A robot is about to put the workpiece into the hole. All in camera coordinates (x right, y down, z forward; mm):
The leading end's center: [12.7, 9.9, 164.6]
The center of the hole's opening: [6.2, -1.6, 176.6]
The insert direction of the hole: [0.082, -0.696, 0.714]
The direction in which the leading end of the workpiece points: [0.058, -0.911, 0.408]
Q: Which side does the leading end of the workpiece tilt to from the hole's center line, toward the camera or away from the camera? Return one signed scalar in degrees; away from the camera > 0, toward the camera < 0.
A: -21.6

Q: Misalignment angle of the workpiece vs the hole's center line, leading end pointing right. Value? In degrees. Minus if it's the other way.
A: -1.1

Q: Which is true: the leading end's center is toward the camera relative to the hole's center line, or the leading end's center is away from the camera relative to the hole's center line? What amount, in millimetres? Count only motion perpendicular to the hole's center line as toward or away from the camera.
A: 0 mm

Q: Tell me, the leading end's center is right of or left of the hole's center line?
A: right
